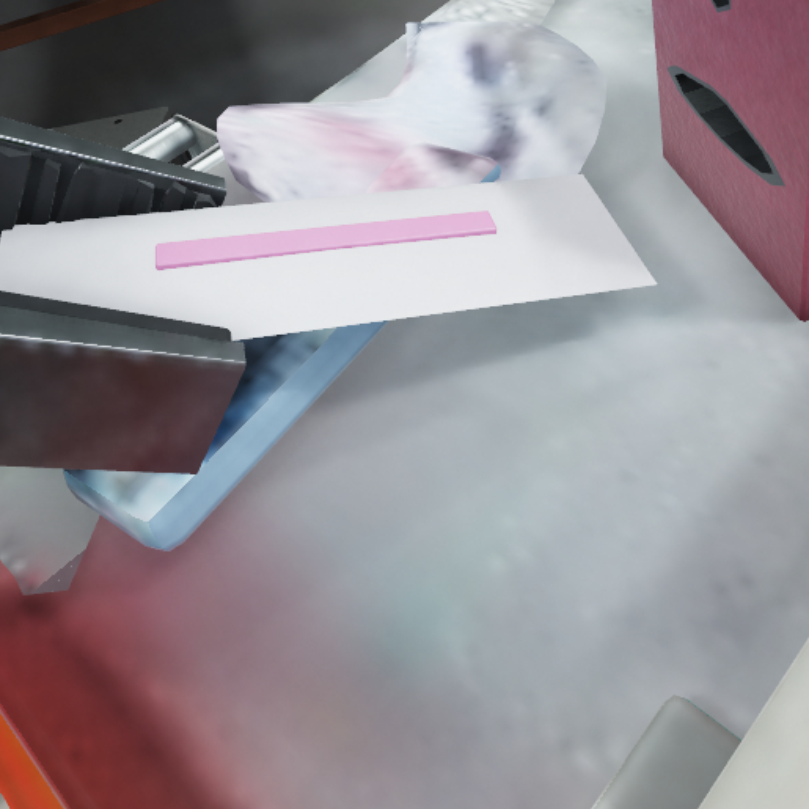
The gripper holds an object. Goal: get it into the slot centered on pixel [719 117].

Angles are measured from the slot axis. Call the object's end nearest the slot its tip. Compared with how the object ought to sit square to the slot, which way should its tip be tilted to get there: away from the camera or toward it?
Toward it
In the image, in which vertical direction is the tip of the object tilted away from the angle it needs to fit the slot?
Down
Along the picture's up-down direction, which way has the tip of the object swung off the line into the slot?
Downward
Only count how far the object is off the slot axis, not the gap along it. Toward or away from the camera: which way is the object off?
Away from the camera
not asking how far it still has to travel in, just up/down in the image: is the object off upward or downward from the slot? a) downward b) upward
a
